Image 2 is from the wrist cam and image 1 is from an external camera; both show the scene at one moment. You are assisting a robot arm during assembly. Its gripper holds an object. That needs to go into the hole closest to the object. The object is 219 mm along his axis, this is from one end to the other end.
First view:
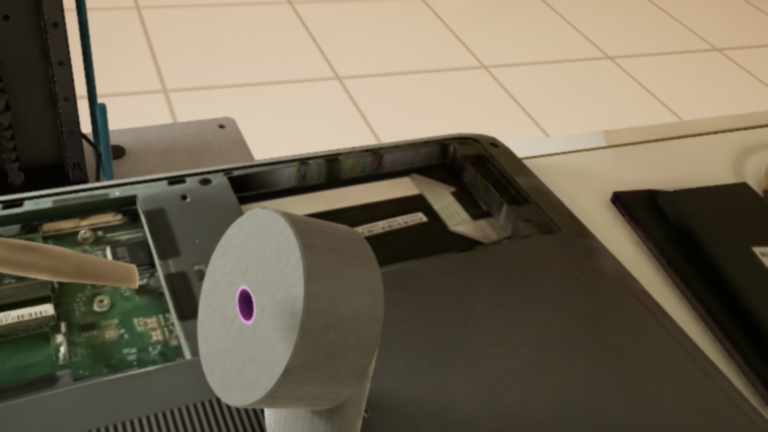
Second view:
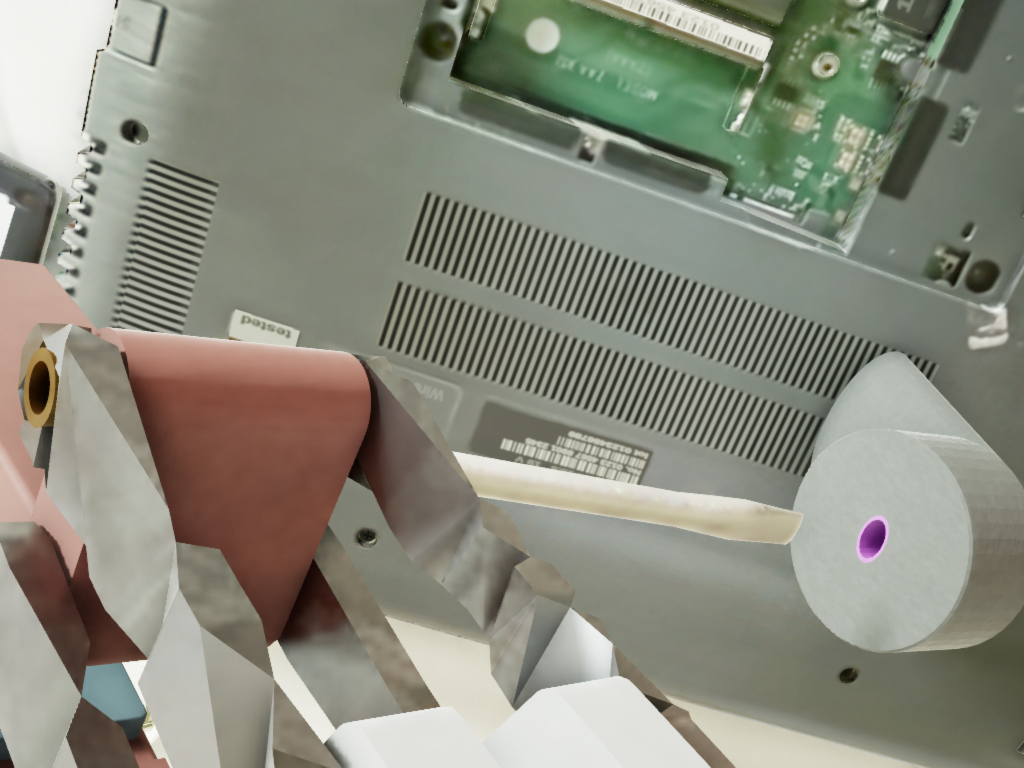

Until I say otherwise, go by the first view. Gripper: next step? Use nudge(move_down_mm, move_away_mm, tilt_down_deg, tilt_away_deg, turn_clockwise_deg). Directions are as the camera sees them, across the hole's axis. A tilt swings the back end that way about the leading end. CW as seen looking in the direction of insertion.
nudge(3.1, -1.3, 1, -5, 0)
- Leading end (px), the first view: (136, 276)
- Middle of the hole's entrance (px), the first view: (245, 304)
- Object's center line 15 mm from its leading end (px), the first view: (66, 265)
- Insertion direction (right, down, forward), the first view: [0.74, 0.19, 0.64]
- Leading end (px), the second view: (794, 529)
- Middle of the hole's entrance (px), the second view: (872, 539)
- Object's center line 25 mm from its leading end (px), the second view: (704, 515)
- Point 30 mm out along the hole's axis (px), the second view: (775, 536)
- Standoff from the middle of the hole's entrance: 27.7 mm
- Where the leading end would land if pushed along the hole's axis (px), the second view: (883, 531)
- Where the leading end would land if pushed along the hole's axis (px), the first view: (245, 291)
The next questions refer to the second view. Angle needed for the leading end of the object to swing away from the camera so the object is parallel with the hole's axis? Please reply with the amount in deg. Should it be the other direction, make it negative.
-1
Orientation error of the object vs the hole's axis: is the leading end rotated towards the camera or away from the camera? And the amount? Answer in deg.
1 degree away
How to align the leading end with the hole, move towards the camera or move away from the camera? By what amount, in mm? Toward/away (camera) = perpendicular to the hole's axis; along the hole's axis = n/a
2.9 mm away
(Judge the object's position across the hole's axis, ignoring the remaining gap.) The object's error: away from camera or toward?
Toward the camera.
